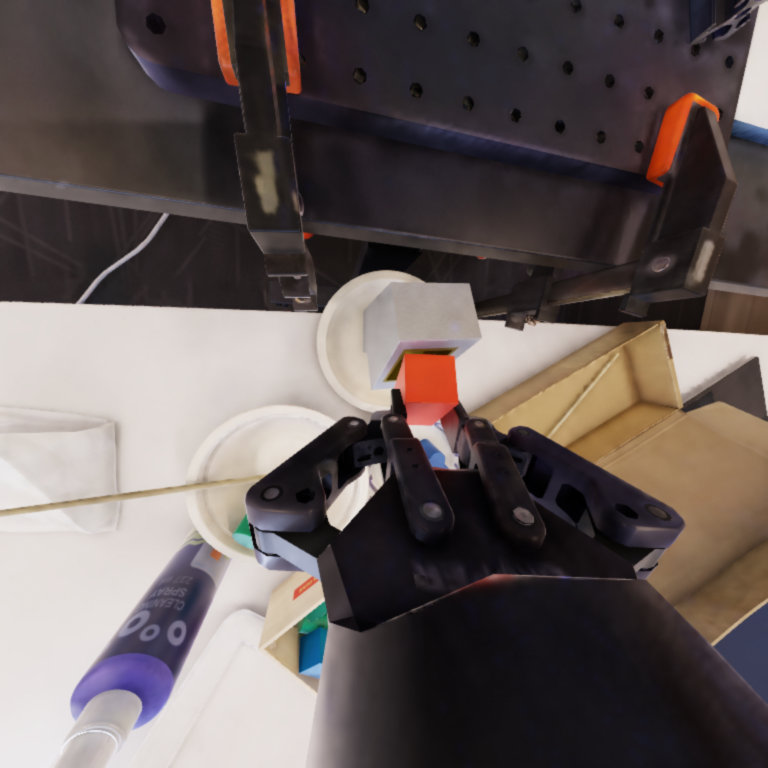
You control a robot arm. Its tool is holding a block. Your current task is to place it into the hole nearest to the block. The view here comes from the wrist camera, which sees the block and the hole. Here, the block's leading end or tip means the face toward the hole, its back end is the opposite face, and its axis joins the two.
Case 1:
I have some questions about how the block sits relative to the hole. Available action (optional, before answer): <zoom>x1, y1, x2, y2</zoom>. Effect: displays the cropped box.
<zoom>370, 290, 520, 440</zoom>
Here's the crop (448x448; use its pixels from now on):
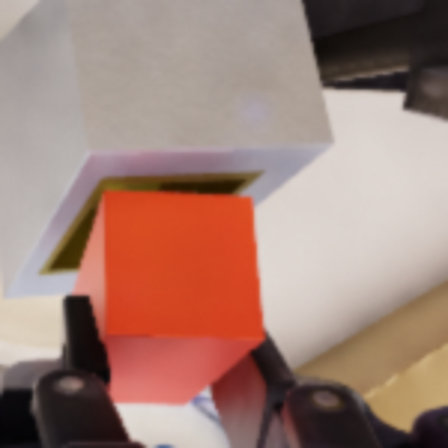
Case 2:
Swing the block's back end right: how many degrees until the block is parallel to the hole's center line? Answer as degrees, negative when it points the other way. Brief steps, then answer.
Leading end at (148, 251)
20 mm back along its center line: (151, 335)
If it were straight, that would be at (162, 337)
The difference has a component of 10.4 px left
At about 4.59 px/mm, that's 10.4 / 4.59 = 2.3 mm
Its back end leans asin(2.3 / 20) = 7° that way, so its leading end points right
Answer: 7
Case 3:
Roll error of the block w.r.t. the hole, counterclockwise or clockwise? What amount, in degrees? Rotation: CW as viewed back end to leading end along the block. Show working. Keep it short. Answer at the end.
Across its leading end, its midline runs from (85, 248) to (211, 253)
Matched to the hole, that would run from (86, 245) to (208, 256)
So it's rolled about 7° counterclockwise
Answer: counterclockwise, 7°
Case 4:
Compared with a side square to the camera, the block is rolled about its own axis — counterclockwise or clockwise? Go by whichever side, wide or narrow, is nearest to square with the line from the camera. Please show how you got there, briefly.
Across its leading end, its midline runs from (85, 248) to (211, 253)
Square to the camera, that would run from (85, 253) to (213, 248)
So it's rolled about 12° clockwise
Answer: clockwise
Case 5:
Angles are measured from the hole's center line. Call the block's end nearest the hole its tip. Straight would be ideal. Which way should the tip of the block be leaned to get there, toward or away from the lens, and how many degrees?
Toward the lens, 7°
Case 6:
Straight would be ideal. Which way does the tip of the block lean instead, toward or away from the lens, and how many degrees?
Away from the lens, 7°
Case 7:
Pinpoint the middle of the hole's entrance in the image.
(133, 231)
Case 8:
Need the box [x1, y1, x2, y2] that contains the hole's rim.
[46, 179, 248, 270]
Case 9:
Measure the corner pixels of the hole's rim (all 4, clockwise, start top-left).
(106, 185), (248, 179), (152, 264), (46, 270)
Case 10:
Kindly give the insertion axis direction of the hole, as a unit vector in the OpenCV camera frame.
[-0.12, -0.96, 0.25]
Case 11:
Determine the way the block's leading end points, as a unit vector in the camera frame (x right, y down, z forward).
[0.01, -0.94, 0.35]
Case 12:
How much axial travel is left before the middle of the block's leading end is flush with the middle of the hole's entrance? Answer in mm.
7.8 mm
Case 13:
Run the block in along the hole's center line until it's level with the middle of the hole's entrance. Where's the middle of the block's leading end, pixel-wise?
(143, 218)
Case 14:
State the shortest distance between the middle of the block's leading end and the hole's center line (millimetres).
8.8 mm
